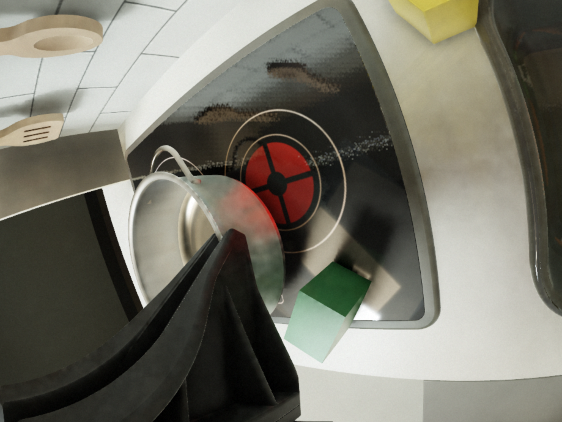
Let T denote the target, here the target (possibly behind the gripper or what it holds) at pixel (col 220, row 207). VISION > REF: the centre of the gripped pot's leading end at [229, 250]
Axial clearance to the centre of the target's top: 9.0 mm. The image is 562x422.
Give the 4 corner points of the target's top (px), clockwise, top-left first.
[126, 156], [334, 1], [426, 321], [175, 305]
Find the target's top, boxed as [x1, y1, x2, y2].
[126, 1, 426, 321]
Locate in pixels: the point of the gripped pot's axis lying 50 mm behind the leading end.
[171, 270]
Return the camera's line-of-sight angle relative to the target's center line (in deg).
49°
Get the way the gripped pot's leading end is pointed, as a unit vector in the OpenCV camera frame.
[0.67, -0.21, 0.71]
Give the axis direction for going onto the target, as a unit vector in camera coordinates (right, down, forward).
[0.63, -0.30, 0.71]
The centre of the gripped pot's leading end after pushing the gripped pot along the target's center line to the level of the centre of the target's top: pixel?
[238, 246]
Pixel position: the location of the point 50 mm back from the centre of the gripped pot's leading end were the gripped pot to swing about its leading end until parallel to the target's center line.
[174, 277]
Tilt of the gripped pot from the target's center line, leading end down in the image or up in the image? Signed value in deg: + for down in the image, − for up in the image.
+5
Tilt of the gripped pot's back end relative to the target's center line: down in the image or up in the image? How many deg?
Up, 5°
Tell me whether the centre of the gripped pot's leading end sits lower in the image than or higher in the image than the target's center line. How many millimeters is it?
Lower, 31.9 mm
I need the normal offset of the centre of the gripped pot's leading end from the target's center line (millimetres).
32.0 mm
